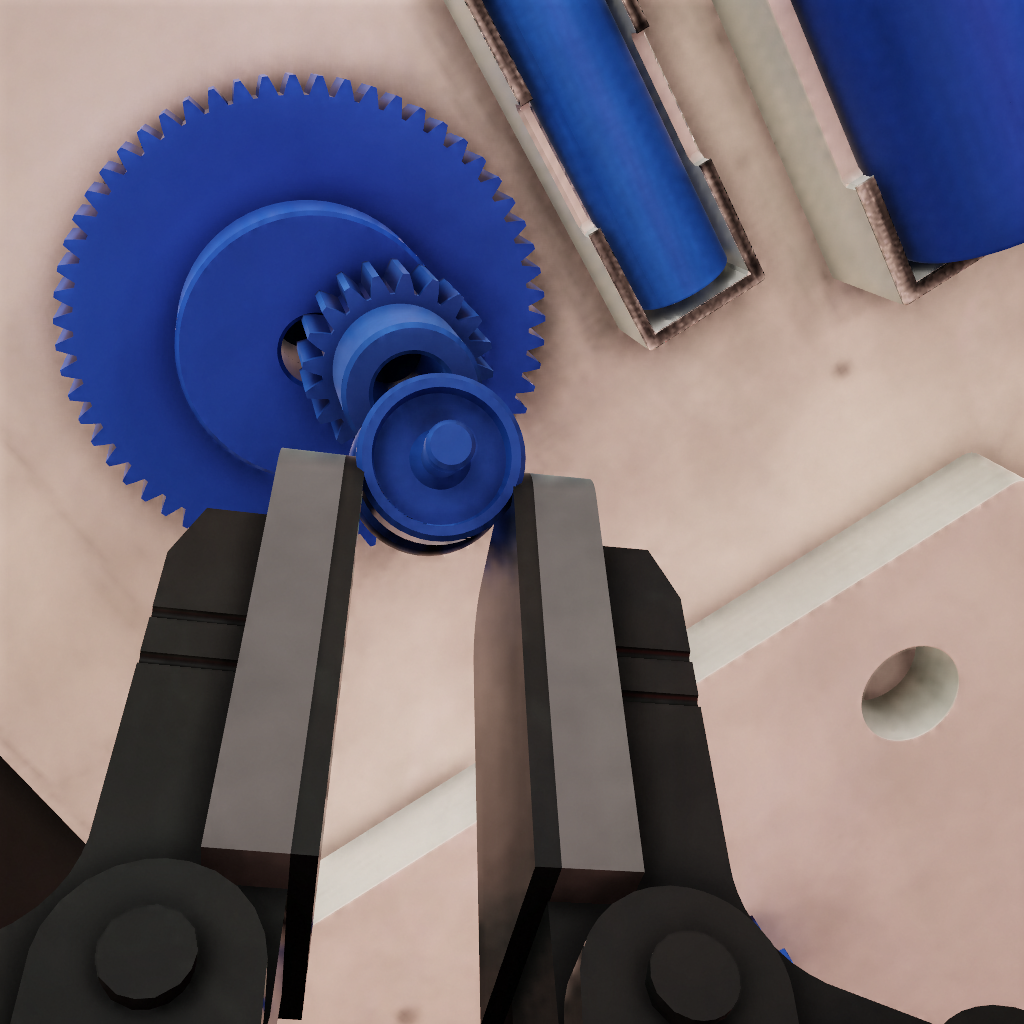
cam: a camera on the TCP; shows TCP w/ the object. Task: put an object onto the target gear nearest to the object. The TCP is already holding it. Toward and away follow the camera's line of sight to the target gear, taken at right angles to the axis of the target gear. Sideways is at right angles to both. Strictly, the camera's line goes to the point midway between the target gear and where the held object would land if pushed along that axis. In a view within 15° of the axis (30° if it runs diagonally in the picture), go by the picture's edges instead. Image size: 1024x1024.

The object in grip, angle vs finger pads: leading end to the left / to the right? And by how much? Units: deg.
0 deg

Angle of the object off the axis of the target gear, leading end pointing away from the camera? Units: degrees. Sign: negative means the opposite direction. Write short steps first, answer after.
Leading end at (427, 476)
20 mm back along its center line: (448, 448)
If it were straight, that would be at (471, 564)
The difference has a component of 102.7 px nearer to the camera
At about 12.41 px/mm, that's 102.7 / 12.41 = 8.3 mm
Its back end leans asin(8.3 / 20) = 25° that way, so its leading end points further from the camera
Answer: 25

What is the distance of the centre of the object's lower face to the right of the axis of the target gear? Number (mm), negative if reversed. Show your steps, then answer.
Leading end at (427, 476), target gear at (413, 393)
Gap along the axis ≈ 22.4 mm
Pushed straight on, it lands at (393, 407)
Its miss has a component of 24.2 px to the left
Scale that way ≈ 9.4 px/mm
Offset = 24.2 / 9.4 = 2.6 mm
Answer: -2.6
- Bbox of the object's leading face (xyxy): [346, 397, 506, 556]
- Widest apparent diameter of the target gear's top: 143 px
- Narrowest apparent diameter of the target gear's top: 137 px
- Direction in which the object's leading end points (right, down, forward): [-0.15, 0.07, 0.99]
